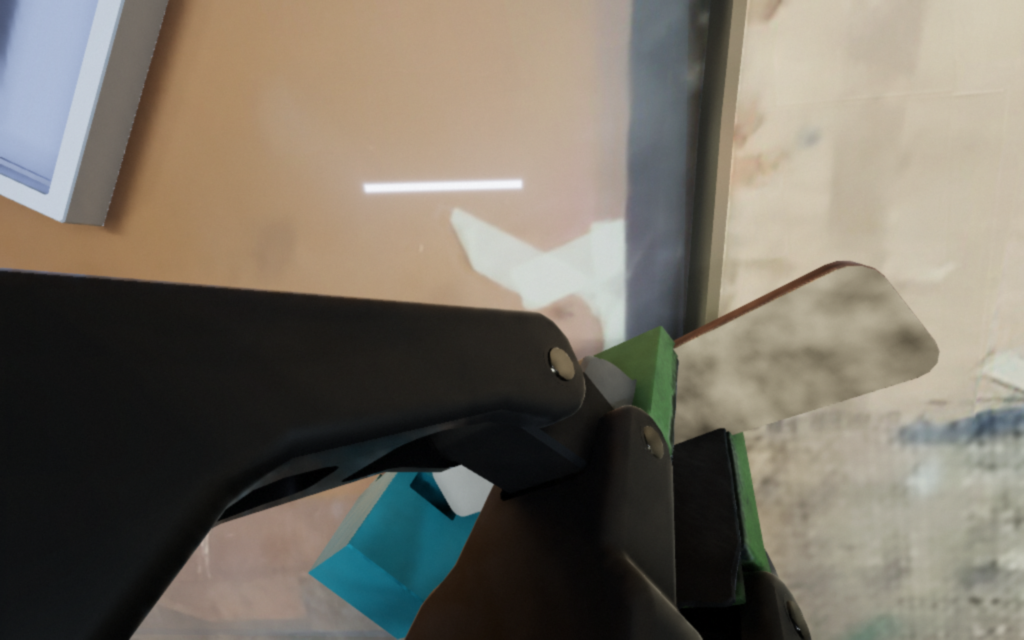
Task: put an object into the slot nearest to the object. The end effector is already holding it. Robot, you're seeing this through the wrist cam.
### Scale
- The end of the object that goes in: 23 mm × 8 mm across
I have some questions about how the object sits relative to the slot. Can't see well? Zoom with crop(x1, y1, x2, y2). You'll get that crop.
crop(380, 440, 480, 540)
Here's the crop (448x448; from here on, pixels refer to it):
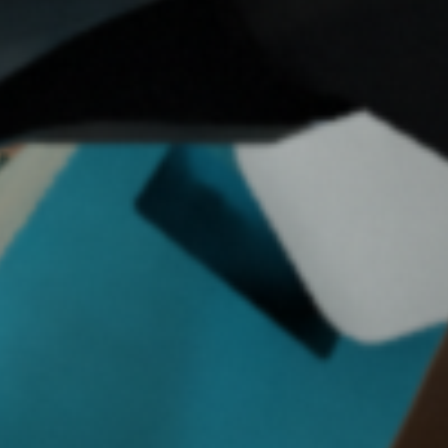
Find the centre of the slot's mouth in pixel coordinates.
[252, 244]
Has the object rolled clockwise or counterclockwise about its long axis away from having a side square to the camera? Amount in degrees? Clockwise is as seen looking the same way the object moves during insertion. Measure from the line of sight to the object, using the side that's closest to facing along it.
18° counterclockwise
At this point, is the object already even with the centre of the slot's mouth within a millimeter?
No
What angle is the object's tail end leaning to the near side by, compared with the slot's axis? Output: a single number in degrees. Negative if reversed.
-1
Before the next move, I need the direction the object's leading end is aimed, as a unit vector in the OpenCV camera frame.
[-0.67, 0.50, 0.55]
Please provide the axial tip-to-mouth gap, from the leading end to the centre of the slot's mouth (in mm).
9.8
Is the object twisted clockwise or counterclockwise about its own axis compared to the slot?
Clockwise
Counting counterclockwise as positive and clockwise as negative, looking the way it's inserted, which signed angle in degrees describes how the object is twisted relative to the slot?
-19°
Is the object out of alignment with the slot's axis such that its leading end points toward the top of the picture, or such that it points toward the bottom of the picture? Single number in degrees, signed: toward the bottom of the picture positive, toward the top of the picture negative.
-7
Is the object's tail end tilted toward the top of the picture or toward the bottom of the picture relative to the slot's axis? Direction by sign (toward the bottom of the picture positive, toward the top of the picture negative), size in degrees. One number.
7
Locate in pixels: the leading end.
[306, 215]
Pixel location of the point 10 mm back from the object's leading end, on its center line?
[370, 189]
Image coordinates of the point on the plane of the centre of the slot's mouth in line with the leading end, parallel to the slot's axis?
[255, 249]
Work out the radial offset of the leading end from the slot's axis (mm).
0.5
